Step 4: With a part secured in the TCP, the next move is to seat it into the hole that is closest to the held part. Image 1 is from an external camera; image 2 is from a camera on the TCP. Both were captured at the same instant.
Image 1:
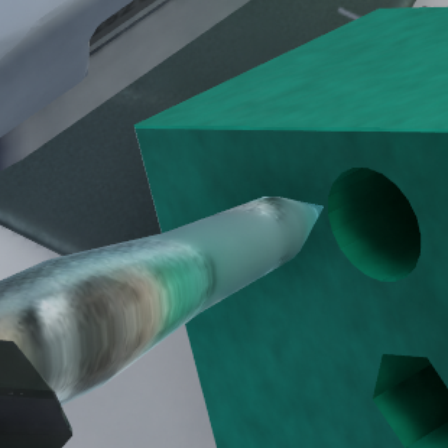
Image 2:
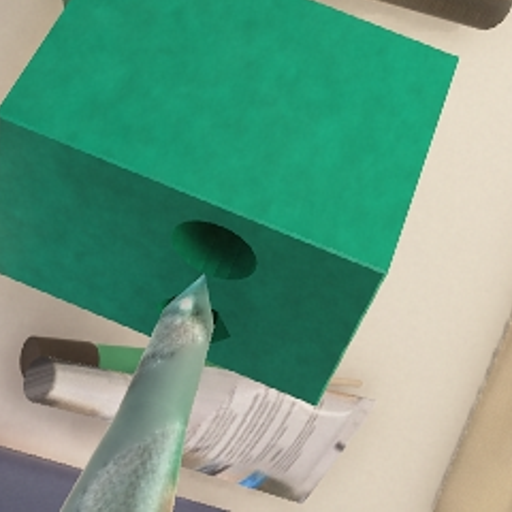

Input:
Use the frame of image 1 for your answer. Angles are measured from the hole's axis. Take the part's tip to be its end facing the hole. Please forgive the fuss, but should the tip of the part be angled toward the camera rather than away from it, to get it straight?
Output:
Yes
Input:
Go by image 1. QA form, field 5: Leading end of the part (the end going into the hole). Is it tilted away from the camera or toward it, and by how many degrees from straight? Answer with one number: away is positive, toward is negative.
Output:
5°
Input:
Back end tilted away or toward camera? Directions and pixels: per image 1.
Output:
toward
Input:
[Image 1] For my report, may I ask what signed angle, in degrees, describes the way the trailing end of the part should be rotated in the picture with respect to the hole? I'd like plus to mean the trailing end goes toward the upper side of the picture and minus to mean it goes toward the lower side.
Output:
-2°
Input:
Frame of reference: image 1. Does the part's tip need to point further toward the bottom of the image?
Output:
No
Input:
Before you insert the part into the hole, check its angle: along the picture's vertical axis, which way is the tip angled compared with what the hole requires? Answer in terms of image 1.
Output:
Down
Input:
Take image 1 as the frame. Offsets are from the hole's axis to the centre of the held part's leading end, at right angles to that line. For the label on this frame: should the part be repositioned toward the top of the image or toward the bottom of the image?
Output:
Bottom
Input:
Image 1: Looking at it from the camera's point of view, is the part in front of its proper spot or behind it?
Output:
front
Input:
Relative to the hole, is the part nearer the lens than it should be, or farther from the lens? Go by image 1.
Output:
Nearer
